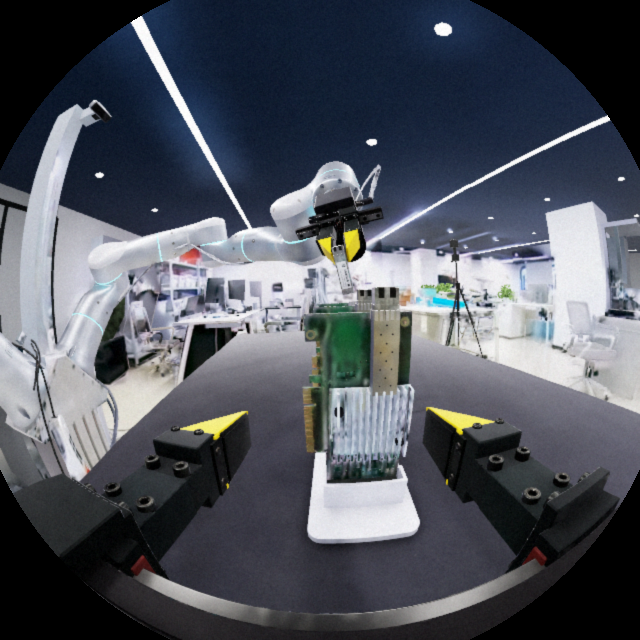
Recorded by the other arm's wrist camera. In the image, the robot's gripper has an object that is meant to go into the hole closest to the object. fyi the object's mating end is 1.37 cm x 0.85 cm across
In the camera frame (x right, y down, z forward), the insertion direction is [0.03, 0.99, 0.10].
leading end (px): (348, 293)
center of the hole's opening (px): (355, 301)
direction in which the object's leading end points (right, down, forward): [0.23, 0.96, 0.14]
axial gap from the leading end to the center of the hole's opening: 9.1 mm
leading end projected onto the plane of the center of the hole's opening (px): (348, 301)
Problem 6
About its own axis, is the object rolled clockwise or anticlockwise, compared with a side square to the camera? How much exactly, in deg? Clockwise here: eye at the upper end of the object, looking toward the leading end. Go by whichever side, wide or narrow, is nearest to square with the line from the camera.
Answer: Can't tell exactly from this view: somewhere between 18.0° clockwise and 23.0° anticlockwise. I'd look again from closer, or from another side.
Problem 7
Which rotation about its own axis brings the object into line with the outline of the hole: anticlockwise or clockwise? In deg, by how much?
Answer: Hard to tell from this view: probably between 16.0° clockwise and 25.0° anticlockwise. I'd look again from closer, or from another side.
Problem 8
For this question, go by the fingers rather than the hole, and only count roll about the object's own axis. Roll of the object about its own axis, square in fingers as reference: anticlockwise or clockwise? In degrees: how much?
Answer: Can't tell exactly from this view: somewhere between 22.0° clockwise and 18.0° anticlockwise. A closer look or another angle would help.
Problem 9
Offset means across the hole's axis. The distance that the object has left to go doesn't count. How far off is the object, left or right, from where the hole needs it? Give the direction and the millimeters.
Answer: 7.6 mm left
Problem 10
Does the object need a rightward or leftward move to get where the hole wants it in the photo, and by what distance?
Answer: Rightward, 7.6 mm
